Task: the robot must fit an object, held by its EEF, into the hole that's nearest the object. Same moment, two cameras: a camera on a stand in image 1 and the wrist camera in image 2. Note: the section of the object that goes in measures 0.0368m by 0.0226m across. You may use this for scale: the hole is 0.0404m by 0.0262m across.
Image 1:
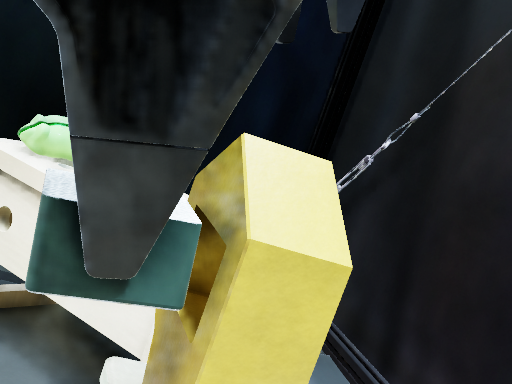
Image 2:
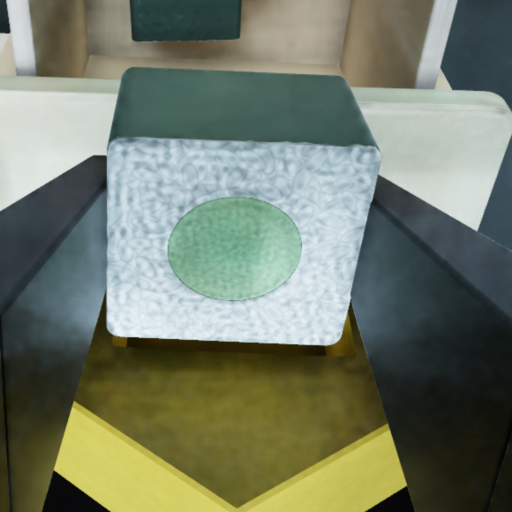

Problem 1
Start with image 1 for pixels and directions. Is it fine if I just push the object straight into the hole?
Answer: No. Swing the object's rear end 6° up in the image and 3° closer to the camera, pivoting on its leading end. Move the object 4.3 mm down in the image and 3.5 mm farther from the camera. Then slide it straight in.

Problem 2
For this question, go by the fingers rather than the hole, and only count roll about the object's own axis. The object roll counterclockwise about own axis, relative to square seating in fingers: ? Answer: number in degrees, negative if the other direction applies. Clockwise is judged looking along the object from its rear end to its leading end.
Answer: +1

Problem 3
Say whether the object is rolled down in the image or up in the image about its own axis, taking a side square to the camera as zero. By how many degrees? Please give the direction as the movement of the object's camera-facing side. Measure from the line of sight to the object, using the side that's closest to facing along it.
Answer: 14° down
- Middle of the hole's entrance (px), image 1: (194, 268)
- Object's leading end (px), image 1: (184, 248)
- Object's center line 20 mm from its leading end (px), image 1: (106, 235)
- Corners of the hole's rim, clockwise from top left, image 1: (196, 202), (227, 245), (191, 346), (167, 286)
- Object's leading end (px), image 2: (220, 293)
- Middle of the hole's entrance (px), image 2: (231, 289)
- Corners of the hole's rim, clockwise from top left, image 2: (128, 232), (334, 241), (357, 358), (111, 346)
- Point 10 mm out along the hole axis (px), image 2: (235, 250)
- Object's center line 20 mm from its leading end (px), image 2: (229, 197)
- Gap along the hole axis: 4.9 mm
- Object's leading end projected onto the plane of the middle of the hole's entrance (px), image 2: (219, 312)
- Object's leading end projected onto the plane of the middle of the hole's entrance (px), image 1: (202, 253)

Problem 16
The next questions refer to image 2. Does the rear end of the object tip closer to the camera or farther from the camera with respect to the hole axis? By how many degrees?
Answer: 7° farther
